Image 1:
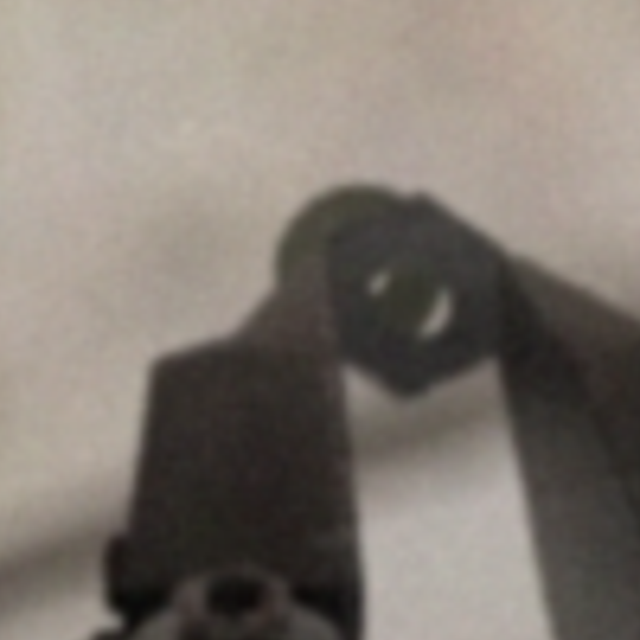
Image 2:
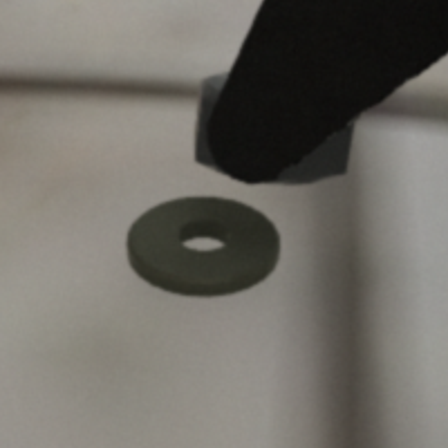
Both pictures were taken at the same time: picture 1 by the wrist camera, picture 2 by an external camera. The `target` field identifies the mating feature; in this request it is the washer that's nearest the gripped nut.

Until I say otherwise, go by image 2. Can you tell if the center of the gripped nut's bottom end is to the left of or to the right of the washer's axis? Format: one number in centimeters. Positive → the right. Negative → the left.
+0.61

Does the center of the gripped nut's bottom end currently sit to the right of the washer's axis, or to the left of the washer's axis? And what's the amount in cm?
0.61 cm right

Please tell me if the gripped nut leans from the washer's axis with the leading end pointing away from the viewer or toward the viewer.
Toward

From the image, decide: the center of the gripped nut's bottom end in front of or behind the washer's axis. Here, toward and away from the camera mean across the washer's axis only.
Behind

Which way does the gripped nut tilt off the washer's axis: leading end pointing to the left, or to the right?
Left
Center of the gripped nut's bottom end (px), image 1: [407, 306]
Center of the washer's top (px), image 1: [357, 268]
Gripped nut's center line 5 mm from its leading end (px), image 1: [412, 297]
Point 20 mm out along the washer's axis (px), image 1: [313, 236]
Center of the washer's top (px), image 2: [203, 235]
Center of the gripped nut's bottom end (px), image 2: [266, 162]
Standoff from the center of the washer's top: 0.69 cm
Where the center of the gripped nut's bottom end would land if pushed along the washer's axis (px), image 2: [262, 219]
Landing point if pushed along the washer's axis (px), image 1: [418, 314]
